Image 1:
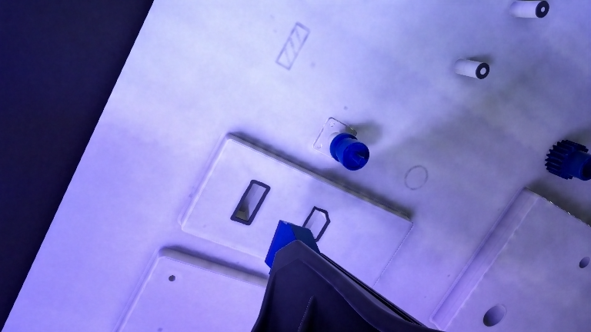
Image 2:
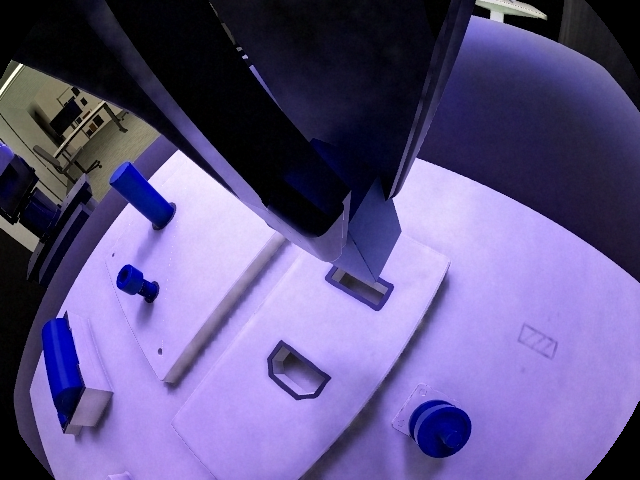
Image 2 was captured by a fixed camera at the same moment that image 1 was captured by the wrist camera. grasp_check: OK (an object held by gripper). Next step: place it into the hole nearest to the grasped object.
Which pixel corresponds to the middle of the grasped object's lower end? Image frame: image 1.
(278, 242)
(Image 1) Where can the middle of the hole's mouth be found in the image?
(250, 202)
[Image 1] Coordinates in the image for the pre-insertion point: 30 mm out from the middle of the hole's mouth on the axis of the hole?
(264, 233)
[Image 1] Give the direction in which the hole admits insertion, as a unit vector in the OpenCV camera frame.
[-0.28, -0.35, 0.89]
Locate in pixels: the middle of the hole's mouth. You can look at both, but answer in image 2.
(359, 282)
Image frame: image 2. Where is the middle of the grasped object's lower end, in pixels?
(334, 247)
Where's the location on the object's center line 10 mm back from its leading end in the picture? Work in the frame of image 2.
(332, 228)
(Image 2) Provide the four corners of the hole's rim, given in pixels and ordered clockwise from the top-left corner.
(342, 261), (389, 287), (377, 306), (330, 277)
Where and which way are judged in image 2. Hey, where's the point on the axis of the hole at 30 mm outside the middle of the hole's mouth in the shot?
(348, 238)
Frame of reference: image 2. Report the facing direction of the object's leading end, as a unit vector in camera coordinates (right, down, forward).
[0.08, 0.35, 0.94]
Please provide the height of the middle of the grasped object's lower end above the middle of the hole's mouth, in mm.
34.8 mm
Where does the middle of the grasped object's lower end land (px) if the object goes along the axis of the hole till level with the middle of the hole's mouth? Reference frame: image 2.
(351, 296)
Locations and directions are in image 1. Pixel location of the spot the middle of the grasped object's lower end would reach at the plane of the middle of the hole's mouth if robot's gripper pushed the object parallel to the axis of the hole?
(261, 205)
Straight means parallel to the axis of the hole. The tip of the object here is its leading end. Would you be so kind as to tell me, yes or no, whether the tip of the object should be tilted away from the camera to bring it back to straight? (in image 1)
No
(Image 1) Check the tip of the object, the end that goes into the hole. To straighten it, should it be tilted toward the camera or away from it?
Toward the camera
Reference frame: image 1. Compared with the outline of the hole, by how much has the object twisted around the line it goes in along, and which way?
Anticlockwise, 5°.
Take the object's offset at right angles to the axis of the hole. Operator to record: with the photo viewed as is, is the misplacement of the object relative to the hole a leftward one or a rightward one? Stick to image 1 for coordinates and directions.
Rightward
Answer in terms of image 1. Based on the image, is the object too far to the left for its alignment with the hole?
No
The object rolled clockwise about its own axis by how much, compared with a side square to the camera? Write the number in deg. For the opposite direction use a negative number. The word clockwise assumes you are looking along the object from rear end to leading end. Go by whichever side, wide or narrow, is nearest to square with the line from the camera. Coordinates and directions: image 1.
-23
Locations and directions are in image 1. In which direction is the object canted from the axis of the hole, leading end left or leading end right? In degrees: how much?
Left, 12°
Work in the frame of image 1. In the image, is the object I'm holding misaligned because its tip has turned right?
No
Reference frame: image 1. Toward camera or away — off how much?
3.8 mm away from the camera.
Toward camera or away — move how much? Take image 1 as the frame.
3.8 mm toward the camera.
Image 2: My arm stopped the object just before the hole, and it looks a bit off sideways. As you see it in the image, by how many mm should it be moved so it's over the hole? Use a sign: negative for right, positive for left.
-3.6 mm
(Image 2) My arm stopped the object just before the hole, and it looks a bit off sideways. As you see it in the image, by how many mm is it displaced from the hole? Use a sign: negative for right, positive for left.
+3.6 mm
